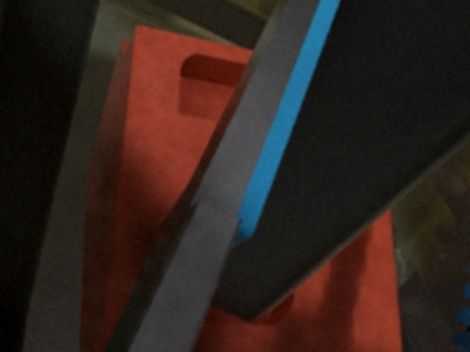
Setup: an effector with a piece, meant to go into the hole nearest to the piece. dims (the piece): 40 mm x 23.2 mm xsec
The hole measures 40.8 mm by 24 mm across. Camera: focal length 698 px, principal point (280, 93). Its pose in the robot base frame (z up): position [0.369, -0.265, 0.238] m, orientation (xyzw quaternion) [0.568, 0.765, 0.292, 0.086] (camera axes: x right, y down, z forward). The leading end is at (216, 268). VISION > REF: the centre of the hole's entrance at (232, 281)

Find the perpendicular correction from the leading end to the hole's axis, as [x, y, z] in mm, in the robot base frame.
[0.8, 7.2, 1.4]
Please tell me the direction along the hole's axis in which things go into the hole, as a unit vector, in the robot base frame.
[0.87, 0.00, -0.50]
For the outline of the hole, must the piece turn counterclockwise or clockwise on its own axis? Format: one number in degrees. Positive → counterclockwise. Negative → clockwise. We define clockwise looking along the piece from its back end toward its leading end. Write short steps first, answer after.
Across its leading end, its midline runs from (153, 240) to (277, 295)
Matched to the hole, that would run from (149, 260) to (279, 275)
So it's rolled about 19° clockwise
So: 19
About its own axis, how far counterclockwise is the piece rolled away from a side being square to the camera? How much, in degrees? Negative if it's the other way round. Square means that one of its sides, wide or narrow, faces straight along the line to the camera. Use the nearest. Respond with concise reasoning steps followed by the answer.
Across its leading end, its midline runs from (153, 240) to (277, 295)
Square to the camera, that would run from (166, 221) to (267, 316)
So it's rolled about 21° counterclockwise
So: 21
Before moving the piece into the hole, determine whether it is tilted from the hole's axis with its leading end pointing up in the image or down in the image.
down
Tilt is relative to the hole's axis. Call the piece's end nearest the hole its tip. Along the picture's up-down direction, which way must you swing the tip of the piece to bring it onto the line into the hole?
Upward
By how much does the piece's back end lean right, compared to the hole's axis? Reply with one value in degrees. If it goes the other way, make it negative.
1
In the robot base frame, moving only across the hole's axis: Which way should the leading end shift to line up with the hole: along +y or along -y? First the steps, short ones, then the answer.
Move right ≈ 7.2 mm, along [0.00, 1.00, 0.00]
Move down in the image ≈ 1.5 mm, along [0.50, 0.00, 0.87]
y: 7.2 × 1.0 + 1.5 × 0.0 = 7.2 mm
So: +y
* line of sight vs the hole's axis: 23°
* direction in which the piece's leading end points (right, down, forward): [-0.41, 0.57, 0.71]
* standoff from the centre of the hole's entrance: 6.8 mm
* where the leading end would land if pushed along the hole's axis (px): (209, 273)
